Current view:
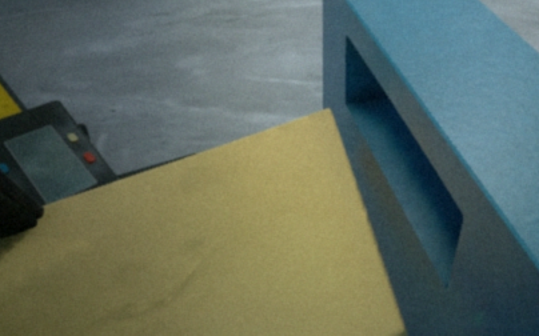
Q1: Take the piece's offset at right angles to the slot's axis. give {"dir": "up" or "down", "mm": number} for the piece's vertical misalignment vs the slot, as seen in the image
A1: {"dir": "down", "mm": 17.0}
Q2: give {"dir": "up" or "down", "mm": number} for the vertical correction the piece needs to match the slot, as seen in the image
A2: {"dir": "up", "mm": 17.0}
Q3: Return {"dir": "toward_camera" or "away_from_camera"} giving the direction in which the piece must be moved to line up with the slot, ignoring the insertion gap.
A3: {"dir": "toward_camera"}
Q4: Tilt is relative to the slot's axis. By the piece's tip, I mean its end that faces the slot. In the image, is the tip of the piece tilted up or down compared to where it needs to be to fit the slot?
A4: up
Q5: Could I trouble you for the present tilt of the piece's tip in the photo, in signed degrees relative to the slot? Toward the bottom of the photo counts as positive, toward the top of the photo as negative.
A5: -7°
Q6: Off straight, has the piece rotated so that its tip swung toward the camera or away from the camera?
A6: Toward the camera
